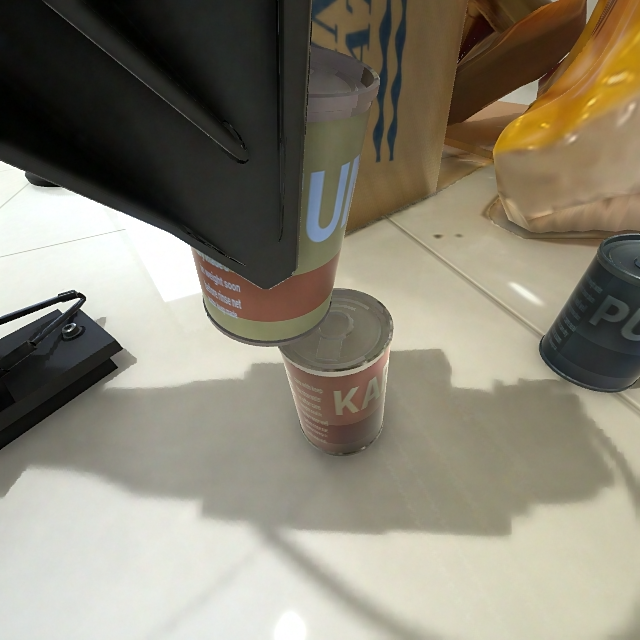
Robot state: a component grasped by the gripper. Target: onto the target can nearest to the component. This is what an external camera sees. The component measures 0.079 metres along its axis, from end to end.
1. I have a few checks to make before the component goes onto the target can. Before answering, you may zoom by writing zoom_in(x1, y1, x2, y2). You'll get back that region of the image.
zoom_in(100, 130, 490, 520)
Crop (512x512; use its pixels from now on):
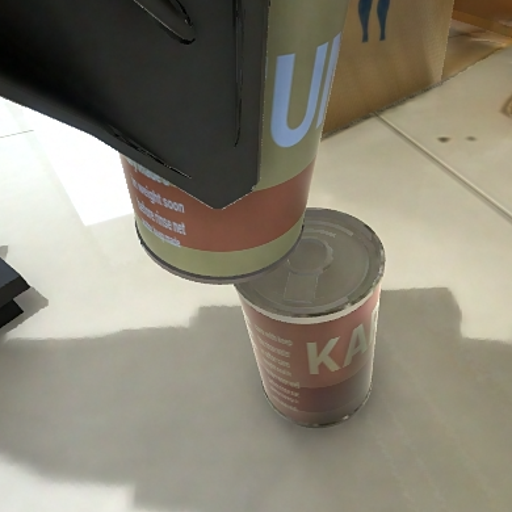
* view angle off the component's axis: 44°
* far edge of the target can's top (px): (293, 208)
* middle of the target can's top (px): (306, 254)
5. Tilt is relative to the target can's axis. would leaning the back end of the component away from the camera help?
yes
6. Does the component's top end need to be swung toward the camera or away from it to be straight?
The top end needs to be swung away from the camera.
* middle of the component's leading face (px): (222, 217)
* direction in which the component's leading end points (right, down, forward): [-0.12, 0.63, 0.77]
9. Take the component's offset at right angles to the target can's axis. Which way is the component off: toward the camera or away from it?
Away from the camera, 7.3 mm.
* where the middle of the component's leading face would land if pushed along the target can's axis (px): (231, 252)
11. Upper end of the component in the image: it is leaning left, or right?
right
